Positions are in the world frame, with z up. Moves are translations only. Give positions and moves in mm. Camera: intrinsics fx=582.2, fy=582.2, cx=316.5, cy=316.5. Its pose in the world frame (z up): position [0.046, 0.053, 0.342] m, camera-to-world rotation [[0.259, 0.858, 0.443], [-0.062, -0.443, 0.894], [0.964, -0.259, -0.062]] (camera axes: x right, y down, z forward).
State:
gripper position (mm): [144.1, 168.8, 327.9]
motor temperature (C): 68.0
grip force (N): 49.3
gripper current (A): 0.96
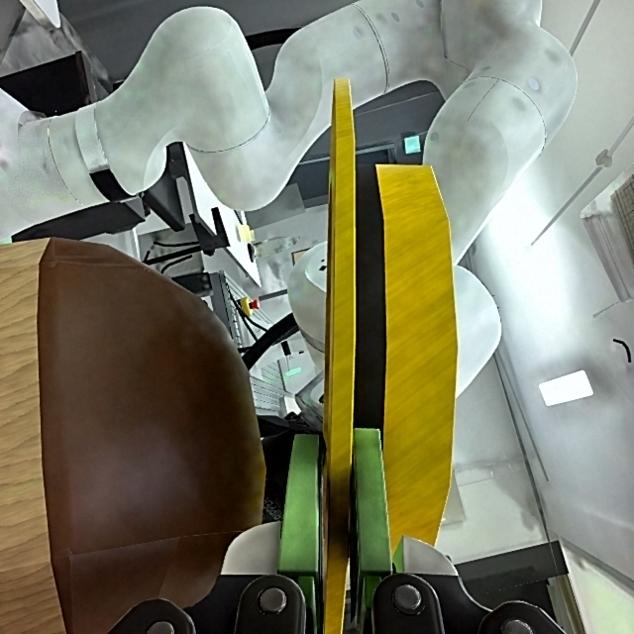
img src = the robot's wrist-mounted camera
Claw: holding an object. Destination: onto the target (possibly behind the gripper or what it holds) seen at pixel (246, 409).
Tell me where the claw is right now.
[144.1, 168.8, 327.9]

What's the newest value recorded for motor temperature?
68.0 C
